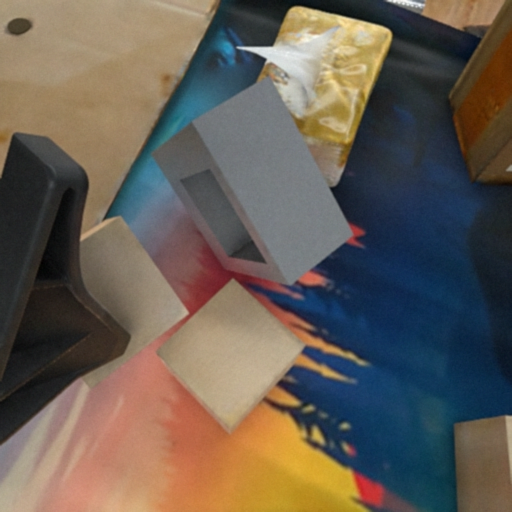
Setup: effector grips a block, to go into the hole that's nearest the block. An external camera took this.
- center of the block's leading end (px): (144, 262)
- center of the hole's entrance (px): (220, 218)
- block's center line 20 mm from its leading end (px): (113, 284)
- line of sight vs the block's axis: 83°
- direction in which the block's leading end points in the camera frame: [0.75, -0.58, 0.32]
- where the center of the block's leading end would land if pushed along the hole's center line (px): (218, 212)
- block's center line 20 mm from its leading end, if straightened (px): (113, 284)
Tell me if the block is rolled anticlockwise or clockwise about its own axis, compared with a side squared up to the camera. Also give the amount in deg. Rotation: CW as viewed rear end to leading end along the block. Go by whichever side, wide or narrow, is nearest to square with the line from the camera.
9° clockwise
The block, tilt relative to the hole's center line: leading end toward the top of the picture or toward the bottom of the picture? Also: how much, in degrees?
0°
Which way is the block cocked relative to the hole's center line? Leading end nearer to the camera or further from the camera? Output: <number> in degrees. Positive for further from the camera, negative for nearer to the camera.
1
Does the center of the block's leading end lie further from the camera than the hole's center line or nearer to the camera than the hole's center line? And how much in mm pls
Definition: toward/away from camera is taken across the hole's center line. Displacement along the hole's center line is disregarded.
5.0 mm nearer
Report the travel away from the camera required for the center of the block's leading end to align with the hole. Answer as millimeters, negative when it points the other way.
5.0
